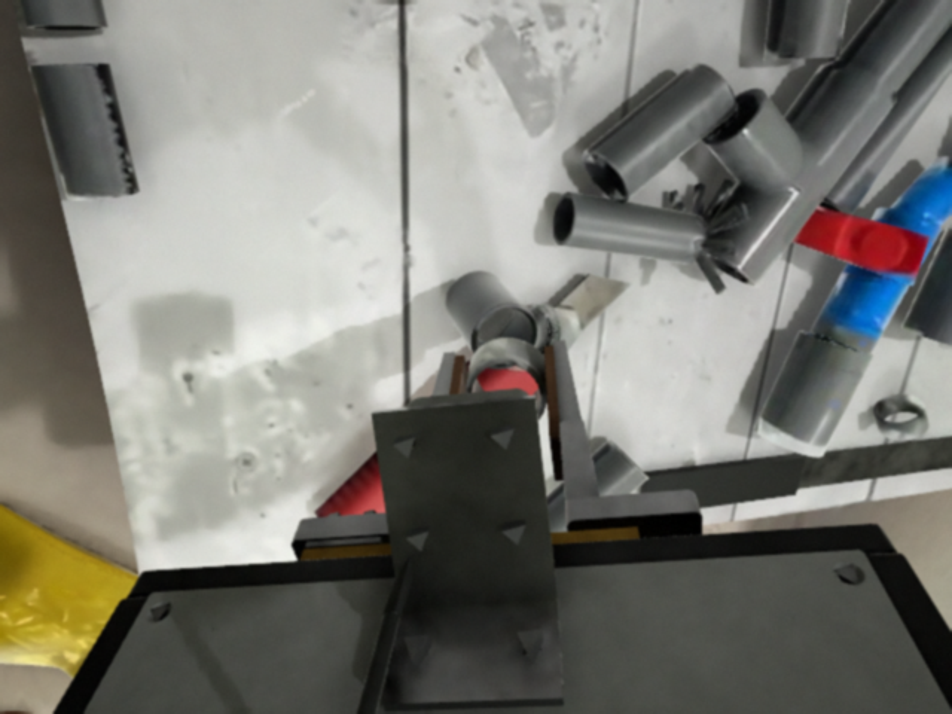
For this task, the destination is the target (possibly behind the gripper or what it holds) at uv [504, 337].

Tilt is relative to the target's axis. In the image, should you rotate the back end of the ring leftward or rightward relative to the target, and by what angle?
Rightward, 21°
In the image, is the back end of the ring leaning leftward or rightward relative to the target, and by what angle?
Leftward, 21°
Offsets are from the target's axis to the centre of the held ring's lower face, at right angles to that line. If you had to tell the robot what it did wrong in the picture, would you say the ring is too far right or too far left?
I'd say it's too far left.
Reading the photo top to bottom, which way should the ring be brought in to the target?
Toward the top
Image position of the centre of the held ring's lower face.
(508, 372)
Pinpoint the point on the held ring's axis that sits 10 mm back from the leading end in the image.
(507, 384)
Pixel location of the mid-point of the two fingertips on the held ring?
(506, 369)
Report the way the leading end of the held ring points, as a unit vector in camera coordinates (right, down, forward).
[0.09, -0.37, 0.93]
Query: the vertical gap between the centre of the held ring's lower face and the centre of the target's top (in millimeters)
17.7 mm
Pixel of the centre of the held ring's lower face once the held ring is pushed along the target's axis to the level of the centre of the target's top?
(493, 353)
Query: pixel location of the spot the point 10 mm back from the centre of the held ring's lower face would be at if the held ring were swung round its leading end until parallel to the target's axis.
(518, 384)
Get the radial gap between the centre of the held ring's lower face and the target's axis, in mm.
7.0 mm
